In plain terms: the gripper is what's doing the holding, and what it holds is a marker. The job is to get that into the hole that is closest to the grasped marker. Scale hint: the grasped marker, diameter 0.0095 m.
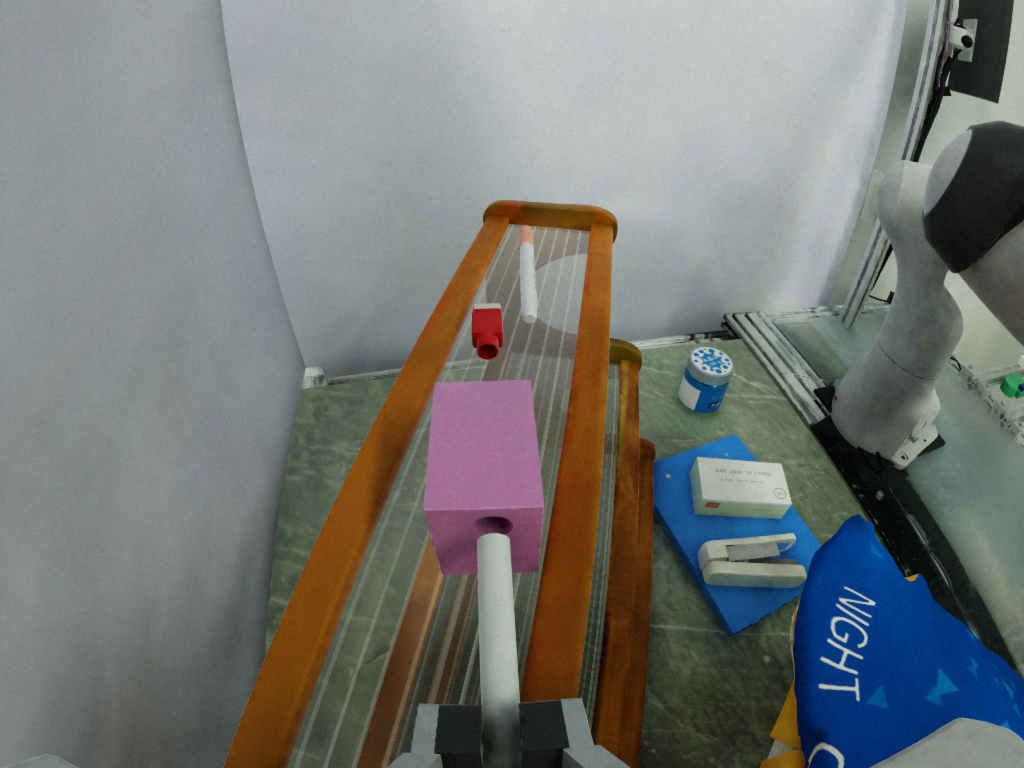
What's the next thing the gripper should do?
Shift the marker 3.3 mm away from the camera. Then guide it straight in.
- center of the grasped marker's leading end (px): (493, 541)
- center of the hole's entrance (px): (492, 527)
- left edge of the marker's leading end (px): (477, 541)
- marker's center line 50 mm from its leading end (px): (501, 711)
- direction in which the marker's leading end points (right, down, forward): [-0.05, -0.68, 0.73]
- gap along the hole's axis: 6.8 mm
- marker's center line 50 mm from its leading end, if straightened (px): (499, 711)
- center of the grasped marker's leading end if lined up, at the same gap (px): (493, 546)
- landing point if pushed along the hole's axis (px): (493, 521)
